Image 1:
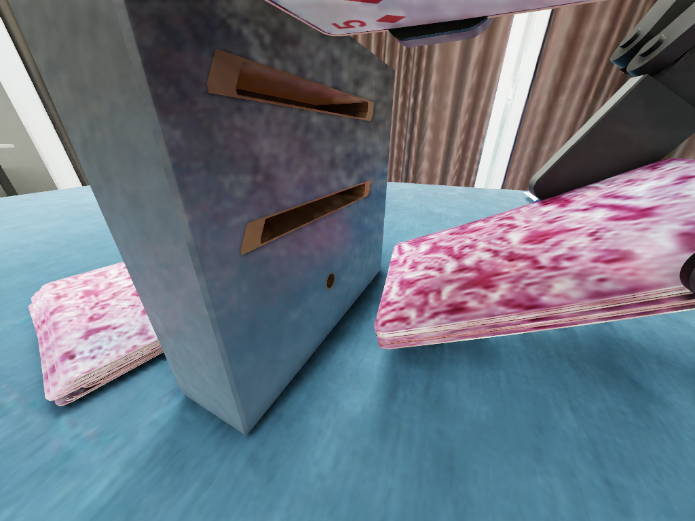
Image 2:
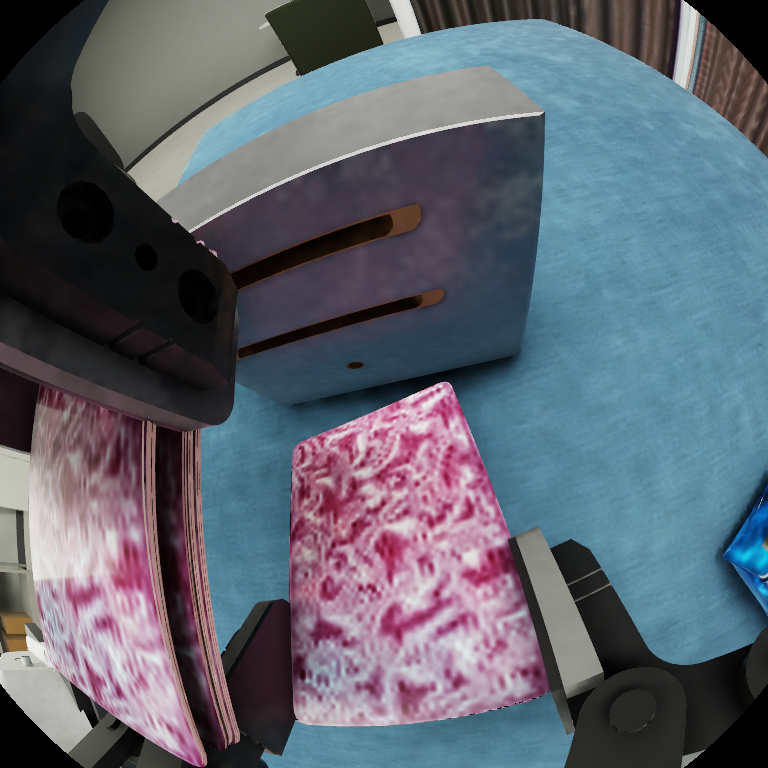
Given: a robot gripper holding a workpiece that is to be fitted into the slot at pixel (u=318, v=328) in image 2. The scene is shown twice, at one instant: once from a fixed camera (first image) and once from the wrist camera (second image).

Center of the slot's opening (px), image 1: [328, 204]
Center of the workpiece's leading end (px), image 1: [387, 281]
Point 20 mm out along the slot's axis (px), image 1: [387, 212]
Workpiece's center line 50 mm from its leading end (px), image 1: [566, 235]
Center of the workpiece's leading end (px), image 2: [365, 418]
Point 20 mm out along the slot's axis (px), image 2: [321, 394]
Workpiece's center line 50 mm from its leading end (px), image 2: [385, 570]
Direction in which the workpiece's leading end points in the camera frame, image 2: [-0.13, -0.65, 0.75]
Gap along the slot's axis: 21.1 mm
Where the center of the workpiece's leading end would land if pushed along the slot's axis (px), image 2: [359, 359]
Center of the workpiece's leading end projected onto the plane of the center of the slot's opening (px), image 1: [334, 268]
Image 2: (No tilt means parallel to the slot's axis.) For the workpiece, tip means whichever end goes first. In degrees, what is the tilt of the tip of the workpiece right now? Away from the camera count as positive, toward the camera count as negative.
+28°
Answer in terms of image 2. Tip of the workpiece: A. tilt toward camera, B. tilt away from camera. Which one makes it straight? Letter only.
A
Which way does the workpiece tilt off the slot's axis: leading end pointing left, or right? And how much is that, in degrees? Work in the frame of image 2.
Right, 1°
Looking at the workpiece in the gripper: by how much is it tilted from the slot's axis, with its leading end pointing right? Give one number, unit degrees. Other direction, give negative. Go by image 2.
+1
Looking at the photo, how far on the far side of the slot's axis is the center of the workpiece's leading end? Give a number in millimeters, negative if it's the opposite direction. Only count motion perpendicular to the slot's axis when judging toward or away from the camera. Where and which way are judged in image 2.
+22.1
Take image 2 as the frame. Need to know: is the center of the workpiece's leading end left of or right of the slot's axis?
Right
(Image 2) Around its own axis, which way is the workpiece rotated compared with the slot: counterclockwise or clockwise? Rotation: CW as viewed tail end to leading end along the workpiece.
Counterclockwise
